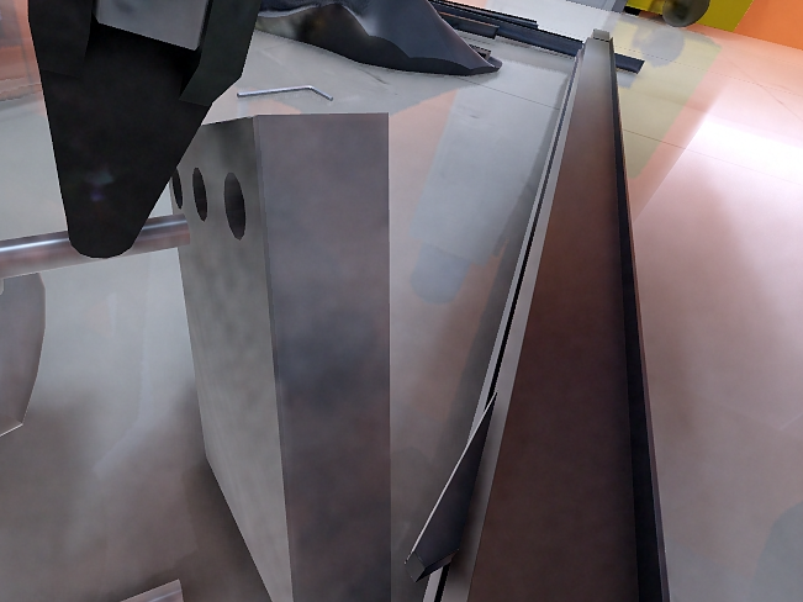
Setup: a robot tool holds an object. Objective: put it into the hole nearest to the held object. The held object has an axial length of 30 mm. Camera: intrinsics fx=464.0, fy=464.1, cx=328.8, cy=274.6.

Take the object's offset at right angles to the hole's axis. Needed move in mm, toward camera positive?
-4 mm
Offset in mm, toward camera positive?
4 mm
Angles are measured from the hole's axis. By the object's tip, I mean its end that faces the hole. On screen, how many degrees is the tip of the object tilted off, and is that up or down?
2.4°, up
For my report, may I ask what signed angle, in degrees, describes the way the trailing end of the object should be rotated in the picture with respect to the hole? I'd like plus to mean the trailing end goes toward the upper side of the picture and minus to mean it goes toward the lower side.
+2.4°
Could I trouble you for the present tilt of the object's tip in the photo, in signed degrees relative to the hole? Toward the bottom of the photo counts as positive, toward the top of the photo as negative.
-2.4°
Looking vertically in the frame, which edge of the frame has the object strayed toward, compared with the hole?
The bottom edge
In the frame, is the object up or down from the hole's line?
It's down from the line in the frame.
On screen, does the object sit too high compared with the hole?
No
